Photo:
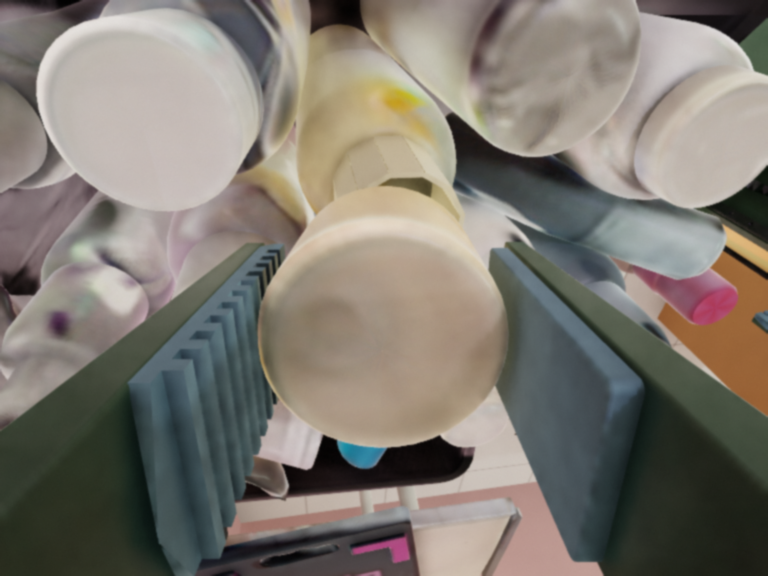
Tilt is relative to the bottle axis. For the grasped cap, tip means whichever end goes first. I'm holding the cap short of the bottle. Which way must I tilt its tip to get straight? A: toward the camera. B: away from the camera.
A
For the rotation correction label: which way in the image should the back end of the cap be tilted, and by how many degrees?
Right, 3.7°
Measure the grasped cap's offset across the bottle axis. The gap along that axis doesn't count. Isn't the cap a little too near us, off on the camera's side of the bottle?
Yes
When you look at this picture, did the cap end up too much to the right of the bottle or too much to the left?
left
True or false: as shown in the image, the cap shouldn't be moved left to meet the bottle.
True
